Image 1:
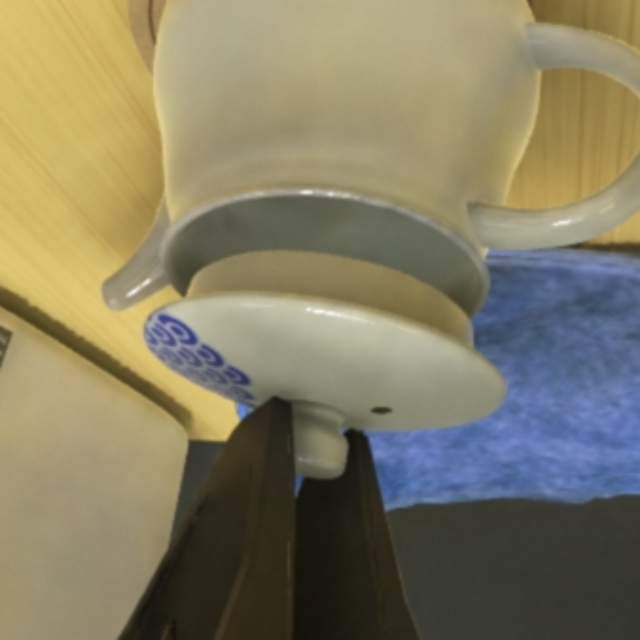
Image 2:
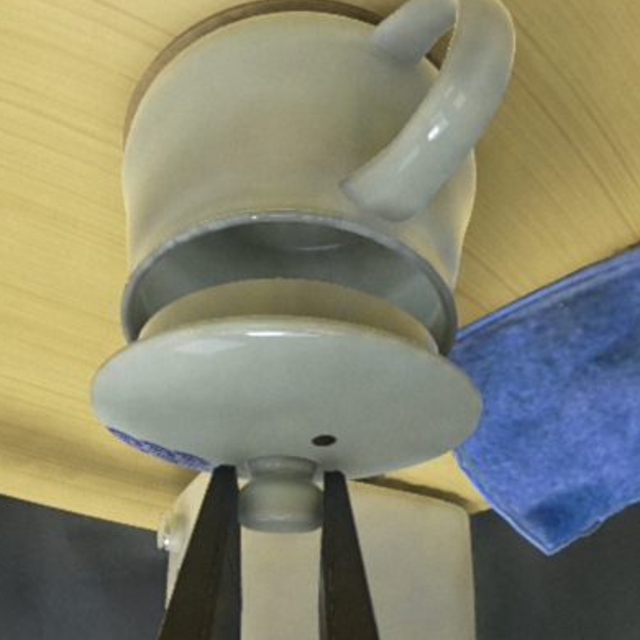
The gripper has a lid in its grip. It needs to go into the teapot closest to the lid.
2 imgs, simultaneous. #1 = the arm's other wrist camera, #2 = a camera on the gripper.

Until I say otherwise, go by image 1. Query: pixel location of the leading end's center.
x=328, y=313
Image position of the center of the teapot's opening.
x=321, y=285
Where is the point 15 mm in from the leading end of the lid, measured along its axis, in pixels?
x=315, y=393
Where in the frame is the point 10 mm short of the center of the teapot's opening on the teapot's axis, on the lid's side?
x=315, y=333
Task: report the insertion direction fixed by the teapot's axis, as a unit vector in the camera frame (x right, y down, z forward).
[0.12, -0.83, 0.54]
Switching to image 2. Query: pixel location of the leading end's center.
x=287, y=365
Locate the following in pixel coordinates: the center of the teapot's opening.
x=287, y=343
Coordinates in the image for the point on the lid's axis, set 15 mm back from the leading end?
x=283, y=448
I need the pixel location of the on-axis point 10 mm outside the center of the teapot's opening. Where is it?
x=284, y=390
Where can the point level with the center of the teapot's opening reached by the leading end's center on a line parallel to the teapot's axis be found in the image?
x=289, y=334
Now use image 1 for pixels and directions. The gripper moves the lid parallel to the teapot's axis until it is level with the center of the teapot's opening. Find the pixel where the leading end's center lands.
x=332, y=281
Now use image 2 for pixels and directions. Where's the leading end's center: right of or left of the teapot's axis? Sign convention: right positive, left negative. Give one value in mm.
0.2
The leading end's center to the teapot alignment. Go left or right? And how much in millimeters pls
0.2 mm left
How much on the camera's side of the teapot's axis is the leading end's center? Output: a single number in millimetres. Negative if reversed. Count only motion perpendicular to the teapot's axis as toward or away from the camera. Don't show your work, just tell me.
2.8
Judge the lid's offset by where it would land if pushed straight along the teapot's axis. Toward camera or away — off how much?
2.8 mm toward the camera.
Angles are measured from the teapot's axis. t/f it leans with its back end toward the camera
false
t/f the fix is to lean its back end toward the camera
true
